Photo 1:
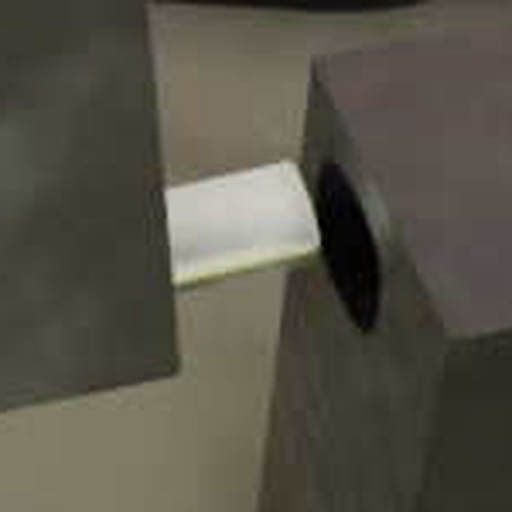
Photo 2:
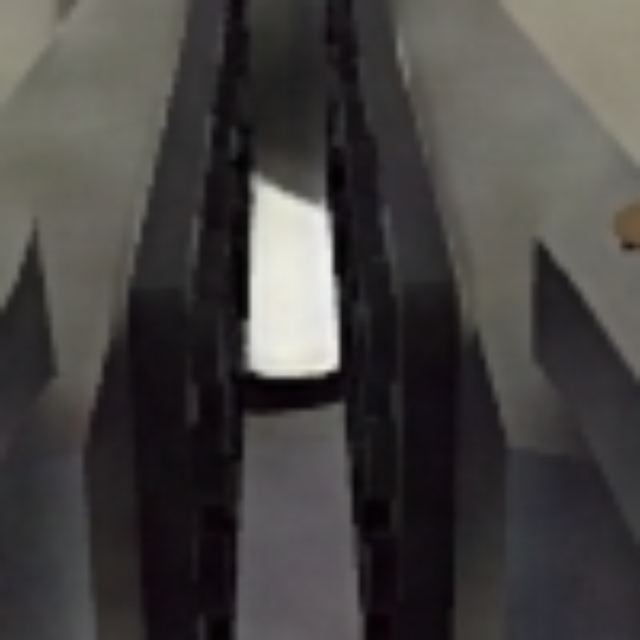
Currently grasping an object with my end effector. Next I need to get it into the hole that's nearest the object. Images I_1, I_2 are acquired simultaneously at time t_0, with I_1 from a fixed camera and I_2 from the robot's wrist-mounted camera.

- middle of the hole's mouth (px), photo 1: (346, 245)
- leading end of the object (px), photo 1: (307, 209)
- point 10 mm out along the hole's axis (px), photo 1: (219, 269)
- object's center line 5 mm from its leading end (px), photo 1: (241, 225)
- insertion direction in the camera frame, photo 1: [0.97, -0.15, 0.21]
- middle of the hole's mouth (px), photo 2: (290, 374)
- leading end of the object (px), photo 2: (295, 363)
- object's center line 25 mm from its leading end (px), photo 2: (284, 39)
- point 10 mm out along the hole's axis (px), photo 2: (279, 262)
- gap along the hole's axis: 3 mm
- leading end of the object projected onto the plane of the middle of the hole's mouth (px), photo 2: (298, 400)
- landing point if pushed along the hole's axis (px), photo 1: (350, 201)
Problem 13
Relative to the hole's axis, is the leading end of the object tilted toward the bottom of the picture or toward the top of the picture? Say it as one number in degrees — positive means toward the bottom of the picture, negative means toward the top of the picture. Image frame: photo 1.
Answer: -3.0
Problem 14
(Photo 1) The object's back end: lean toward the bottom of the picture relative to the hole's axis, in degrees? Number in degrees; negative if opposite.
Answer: 3.0
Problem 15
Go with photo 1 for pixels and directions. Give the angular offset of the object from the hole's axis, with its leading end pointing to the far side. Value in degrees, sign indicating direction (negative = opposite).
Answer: -8.8
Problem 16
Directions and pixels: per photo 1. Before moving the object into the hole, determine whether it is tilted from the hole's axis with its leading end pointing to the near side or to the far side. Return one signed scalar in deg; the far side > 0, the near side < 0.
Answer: -8.8
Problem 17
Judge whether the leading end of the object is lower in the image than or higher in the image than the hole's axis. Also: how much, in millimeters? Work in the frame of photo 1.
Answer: higher, 3 mm
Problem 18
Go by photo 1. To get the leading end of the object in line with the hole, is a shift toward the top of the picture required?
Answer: no
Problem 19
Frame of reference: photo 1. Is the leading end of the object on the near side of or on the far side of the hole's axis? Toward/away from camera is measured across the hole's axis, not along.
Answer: near side
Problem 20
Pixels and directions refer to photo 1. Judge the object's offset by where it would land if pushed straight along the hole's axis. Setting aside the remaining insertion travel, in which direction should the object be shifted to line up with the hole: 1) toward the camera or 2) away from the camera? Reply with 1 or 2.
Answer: 2
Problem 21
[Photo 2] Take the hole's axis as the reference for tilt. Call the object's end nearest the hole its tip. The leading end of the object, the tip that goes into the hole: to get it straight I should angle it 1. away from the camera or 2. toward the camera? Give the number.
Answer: 1
